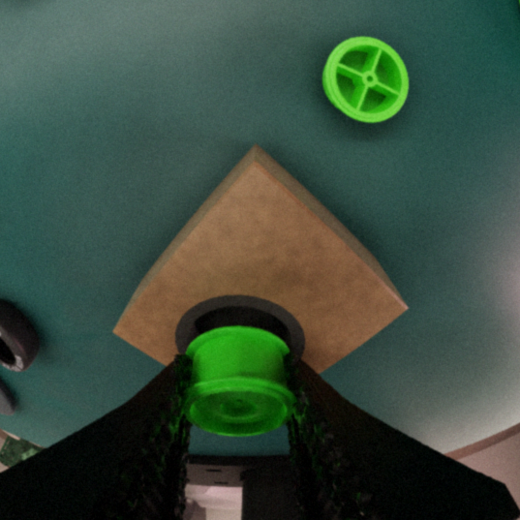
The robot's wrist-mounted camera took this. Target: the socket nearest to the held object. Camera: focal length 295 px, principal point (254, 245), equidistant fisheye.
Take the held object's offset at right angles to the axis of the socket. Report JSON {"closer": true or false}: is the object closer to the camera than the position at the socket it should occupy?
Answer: {"closer": false}
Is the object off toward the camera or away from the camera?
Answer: away from the camera
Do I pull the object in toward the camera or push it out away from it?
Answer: Pull it in toward the camera, 0.9 mm.
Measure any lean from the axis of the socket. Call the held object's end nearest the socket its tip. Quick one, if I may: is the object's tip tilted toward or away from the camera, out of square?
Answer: Toward
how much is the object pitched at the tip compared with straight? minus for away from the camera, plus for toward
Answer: +2.6°
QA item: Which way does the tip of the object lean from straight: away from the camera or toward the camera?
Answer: The tip leans 2.6° toward the camera.
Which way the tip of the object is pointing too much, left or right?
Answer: It points too much to the left.
